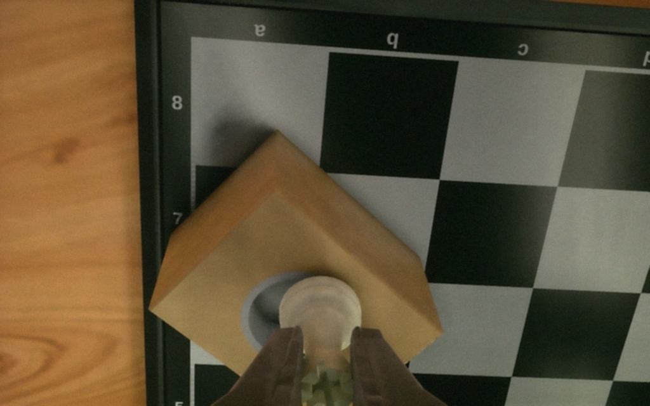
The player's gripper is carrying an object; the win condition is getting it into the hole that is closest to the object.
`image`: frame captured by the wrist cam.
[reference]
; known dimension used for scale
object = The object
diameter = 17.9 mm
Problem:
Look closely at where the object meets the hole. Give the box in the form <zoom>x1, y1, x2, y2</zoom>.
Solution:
<zoom>160, 136, 430, 406</zoom>
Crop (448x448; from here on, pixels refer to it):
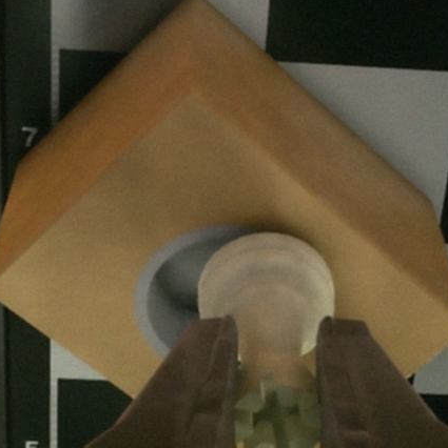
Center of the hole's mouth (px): [225, 304]
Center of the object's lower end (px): [265, 288]
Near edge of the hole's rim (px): [222, 236]
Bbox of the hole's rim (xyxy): [147, 237, 303, 367]
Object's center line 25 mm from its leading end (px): [275, 411]
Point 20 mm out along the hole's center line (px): [226, 398]
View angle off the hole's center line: 35 deg
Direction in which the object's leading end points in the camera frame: [-0.05, -0.43, 0.90]
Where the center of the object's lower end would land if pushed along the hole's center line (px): [264, 278]
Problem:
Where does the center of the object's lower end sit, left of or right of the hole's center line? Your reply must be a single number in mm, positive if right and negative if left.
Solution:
+5
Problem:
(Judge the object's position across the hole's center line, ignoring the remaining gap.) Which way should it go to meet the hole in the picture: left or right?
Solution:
Left
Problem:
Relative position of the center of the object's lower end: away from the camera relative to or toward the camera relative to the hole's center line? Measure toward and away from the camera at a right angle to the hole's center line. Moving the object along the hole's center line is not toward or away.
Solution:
Toward
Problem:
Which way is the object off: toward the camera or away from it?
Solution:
Toward the camera, 4 mm.
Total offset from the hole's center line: 7 mm
